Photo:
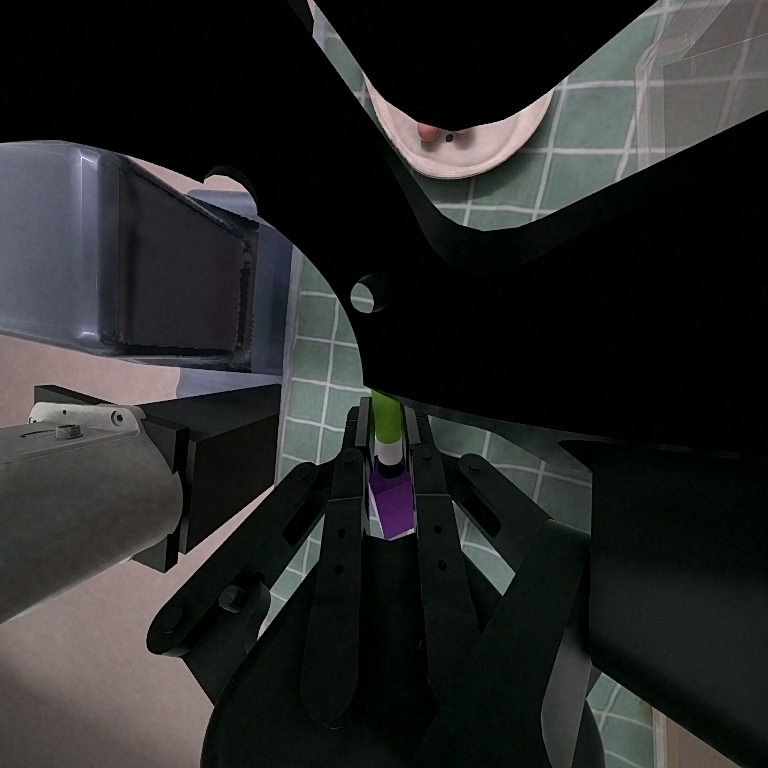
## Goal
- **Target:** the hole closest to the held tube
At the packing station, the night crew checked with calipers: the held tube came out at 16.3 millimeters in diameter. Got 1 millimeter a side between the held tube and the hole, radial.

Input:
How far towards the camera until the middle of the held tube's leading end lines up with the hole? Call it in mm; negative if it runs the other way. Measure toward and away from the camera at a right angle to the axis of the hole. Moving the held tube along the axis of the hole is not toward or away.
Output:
6
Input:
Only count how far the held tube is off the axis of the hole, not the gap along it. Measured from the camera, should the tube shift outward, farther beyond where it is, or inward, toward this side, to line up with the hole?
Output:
Inward
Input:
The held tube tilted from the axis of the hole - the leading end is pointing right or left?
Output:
Left
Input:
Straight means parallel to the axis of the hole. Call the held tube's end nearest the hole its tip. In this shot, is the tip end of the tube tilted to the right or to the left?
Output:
It's tilted to the left.
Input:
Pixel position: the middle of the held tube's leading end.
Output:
(390, 456)
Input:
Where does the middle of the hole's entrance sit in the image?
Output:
(391, 467)
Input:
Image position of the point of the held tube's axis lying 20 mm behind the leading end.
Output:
(388, 433)
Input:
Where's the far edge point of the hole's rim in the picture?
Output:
(389, 456)
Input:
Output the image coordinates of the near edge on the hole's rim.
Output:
(393, 478)
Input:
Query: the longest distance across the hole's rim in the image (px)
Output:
28
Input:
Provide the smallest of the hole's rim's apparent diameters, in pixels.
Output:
22
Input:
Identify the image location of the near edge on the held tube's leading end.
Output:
(392, 465)
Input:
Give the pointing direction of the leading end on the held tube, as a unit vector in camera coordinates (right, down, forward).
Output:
[0.07, 0.88, 0.47]
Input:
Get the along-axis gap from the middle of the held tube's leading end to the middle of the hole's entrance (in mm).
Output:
3
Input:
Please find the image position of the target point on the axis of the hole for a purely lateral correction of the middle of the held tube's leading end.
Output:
(390, 463)
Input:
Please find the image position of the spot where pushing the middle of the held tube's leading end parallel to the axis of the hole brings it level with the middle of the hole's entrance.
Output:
(390, 459)
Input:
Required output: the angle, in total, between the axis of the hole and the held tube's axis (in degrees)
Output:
5
